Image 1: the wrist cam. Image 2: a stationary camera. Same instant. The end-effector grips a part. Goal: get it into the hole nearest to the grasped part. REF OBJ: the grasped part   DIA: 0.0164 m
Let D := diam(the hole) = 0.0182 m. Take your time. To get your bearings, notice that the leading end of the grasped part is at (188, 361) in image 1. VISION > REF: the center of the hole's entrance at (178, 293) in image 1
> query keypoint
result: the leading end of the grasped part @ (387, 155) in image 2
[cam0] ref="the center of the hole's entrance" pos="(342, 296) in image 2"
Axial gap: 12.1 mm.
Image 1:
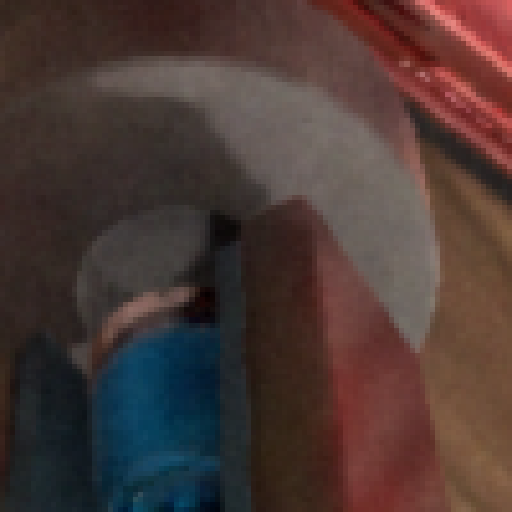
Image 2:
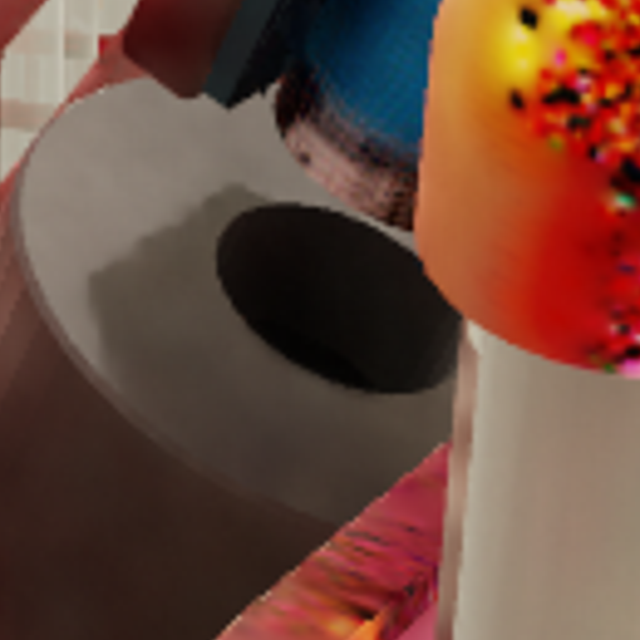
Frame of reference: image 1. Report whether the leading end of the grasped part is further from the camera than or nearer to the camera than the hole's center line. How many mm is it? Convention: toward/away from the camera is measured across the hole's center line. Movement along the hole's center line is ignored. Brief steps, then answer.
Image 1: leading end at (188, 361), hole at (178, 293)
Image 2: leading end at (387, 155), hole at (342, 296)
Let g be the gap along the axis, d the offset away from image 1's camera, and s the offset to the right in image 1
s ≈ 0.8 mm
In image 1 it looks 5.6 mm out along the axis: 0.58 g + 0.81 d = 5.6
In image 2 it looks 9.4 mm out along the axis: 0.81 g + 0.4 d + 0.42 s = 9.4
Solving: g = 12.0 mm, d = -1.7 mm
Answer: 1.7 mm nearer

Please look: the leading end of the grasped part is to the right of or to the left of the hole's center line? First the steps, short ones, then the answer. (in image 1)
Leading end at (188, 361), hole at (178, 293)
Gap along the axis ≈ 12.1 mm
Pushed straight in, it lands at (187, 276)
Its miss has a component of 8.9 px to the right
Scale that way ≈ 11.31 px/mm
Offset = 8.9 / 11.31 = 0.8 mm
Answer: Right
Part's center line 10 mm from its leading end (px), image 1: (193, 444)
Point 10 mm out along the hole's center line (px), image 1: (179, 362)
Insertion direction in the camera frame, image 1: [0.00, -0.66, 0.75]
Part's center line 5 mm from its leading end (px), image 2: (420, 96)
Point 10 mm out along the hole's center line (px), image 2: (402, 188)
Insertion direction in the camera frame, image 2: [-0.45, 0.67, 0.60]
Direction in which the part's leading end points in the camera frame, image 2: [-0.47, 0.69, 0.55]
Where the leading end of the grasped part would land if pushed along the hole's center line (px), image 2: (315, 288)
